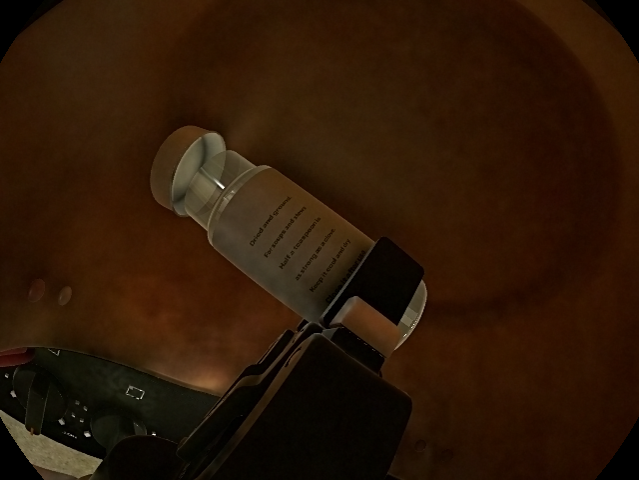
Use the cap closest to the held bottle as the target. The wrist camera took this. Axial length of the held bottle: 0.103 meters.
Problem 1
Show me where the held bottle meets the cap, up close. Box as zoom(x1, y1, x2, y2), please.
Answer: zoom(80, 60, 430, 410)
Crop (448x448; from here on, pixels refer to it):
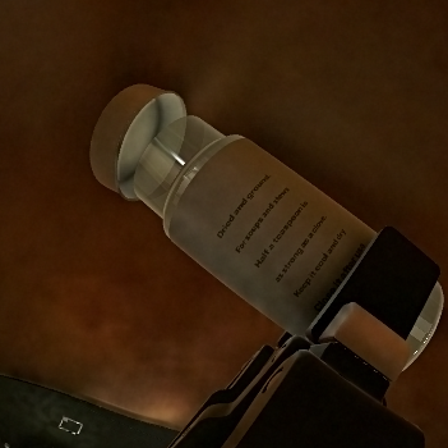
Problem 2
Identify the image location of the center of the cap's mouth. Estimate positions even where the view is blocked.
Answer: (154, 147)
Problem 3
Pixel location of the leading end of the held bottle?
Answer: (170, 159)
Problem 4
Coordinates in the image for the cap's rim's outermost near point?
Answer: (124, 133)
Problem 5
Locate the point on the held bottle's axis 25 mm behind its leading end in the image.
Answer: (221, 199)
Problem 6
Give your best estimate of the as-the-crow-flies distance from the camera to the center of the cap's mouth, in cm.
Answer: 11.6 cm
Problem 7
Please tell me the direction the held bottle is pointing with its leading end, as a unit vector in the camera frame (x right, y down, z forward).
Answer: [-0.80, -0.60, 0.03]
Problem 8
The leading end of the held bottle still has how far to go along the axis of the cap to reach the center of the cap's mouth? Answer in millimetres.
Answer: 5 mm
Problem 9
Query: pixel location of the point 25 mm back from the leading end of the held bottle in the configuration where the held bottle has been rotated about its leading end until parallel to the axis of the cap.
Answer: (230, 185)
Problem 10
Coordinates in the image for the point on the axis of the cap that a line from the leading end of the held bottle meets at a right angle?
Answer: (164, 151)
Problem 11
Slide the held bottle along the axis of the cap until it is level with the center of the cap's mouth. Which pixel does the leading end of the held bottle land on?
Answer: (160, 154)
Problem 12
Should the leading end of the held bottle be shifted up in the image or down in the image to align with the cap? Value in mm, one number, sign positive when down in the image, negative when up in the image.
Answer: -1
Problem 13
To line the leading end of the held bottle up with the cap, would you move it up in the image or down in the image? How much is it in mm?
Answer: 1 mm up
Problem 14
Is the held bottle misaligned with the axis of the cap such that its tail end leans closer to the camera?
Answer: yes
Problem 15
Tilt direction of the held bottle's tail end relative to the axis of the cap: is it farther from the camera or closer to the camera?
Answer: closer
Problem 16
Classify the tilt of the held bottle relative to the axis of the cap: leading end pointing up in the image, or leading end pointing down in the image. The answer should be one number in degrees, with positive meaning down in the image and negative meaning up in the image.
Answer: -12
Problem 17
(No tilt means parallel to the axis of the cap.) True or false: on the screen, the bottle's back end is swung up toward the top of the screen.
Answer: False
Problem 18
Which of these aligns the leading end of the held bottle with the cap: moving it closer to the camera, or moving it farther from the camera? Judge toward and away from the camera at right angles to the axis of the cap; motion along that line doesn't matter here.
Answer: closer
